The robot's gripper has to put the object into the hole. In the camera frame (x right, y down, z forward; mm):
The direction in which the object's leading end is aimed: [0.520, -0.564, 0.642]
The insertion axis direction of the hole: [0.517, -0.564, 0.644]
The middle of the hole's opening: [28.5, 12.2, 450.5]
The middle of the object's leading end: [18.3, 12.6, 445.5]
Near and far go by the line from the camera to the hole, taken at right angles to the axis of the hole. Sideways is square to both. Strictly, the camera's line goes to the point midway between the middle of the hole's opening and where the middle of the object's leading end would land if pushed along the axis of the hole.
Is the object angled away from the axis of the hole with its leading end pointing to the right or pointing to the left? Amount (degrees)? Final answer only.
0°
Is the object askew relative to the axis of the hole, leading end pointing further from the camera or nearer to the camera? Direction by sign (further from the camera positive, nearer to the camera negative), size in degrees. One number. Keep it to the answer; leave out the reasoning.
0
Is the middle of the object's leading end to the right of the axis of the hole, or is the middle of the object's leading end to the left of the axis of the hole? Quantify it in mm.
7.2 mm left
